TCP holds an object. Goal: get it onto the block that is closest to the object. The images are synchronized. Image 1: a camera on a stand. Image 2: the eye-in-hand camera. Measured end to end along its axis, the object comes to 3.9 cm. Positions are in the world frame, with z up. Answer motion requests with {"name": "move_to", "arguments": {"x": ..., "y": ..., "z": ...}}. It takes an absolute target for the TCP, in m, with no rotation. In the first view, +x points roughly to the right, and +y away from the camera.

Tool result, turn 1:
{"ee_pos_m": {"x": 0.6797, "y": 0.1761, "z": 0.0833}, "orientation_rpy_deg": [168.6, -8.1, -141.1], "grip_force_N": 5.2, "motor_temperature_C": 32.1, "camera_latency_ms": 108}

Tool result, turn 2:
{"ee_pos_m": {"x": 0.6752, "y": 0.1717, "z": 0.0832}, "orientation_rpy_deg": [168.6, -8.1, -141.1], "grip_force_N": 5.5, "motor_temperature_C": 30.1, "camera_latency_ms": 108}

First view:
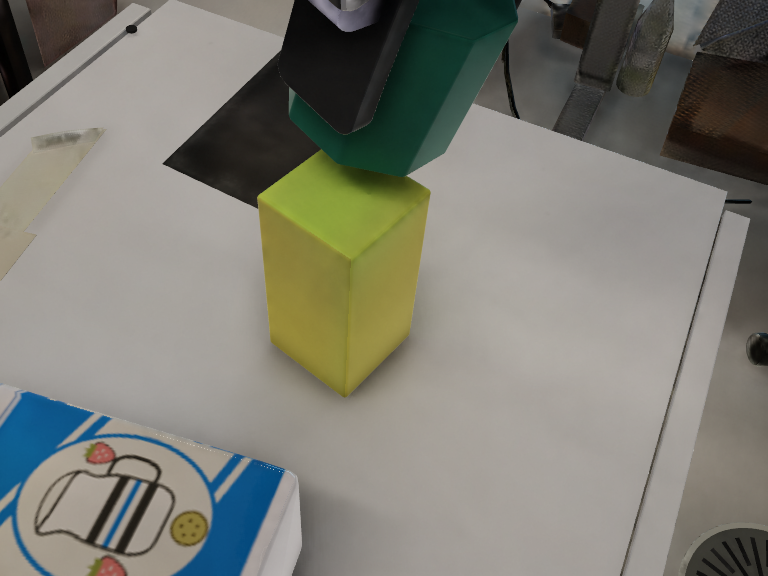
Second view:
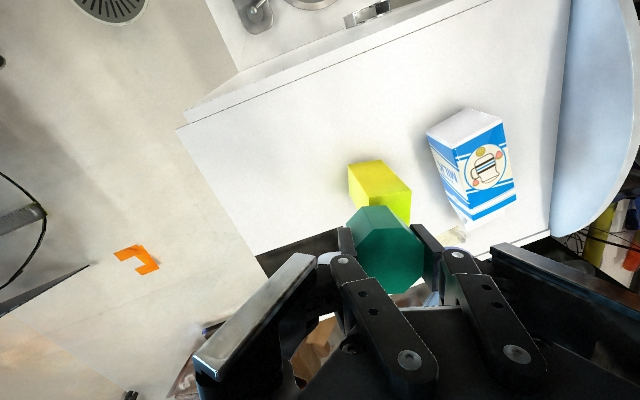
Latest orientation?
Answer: [168.6, -8.1, -141.1]

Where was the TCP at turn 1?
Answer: {"x": 0.6797, "y": 0.1761, "z": 0.0833}

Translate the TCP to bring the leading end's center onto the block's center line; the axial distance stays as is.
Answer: {"name": "move_to", "arguments": {"x": 0.6683, "y": 0.1572, "z": 0.0832}}

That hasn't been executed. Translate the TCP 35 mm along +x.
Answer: {"name": "move_to", "arguments": {"x": 0.7102, "y": 0.1717, "z": 0.0832}}
